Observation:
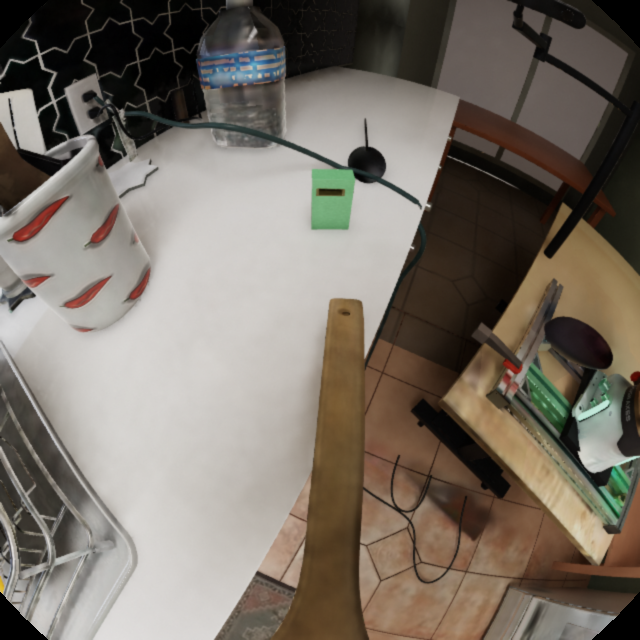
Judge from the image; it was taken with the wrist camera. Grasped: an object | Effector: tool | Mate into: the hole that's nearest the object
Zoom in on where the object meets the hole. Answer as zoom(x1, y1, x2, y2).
zoom(160, 170, 450, 460)
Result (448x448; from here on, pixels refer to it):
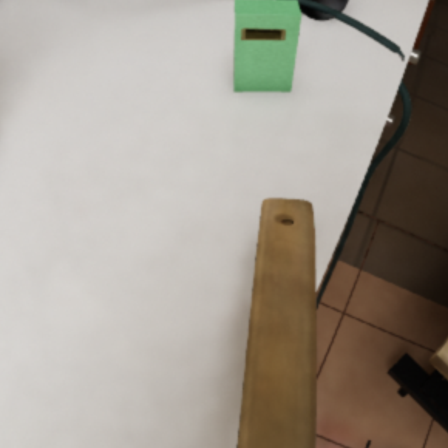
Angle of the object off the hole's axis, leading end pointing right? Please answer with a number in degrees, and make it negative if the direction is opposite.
4
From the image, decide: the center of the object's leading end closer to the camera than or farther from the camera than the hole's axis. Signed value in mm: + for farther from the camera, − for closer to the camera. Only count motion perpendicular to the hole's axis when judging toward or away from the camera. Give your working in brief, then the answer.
Leading end at [286, 203], hole at [263, 34]
Gap along the axis ≈ 153.4 mm
Pushed straight in, it lands at [263, 30]
Its miss has a component of 3.9 px closer to the camera
Scale that way ≈ 1.12 px/mm
Offset = 3.9 / 1.12 = 3.5 mm
=> -3.5
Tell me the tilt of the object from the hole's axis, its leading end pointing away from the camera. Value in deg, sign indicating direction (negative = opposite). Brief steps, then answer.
If it were straight, the object would be seen about 56° from end-on
It's seen about 29° from end-on
Its rear end leans 56 - 29 = 27° closer to the camera, so its leading end points farther from the camera
=> 27
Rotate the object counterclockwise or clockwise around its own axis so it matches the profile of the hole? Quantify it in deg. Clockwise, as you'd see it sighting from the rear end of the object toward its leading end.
clockwise, 3 degrees
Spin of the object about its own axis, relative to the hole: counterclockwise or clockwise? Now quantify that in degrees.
counterclockwise, 3 degrees
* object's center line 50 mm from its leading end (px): [285, 265]
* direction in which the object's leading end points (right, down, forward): [0.09, -0.55, 0.83]
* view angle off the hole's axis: 34 degrees
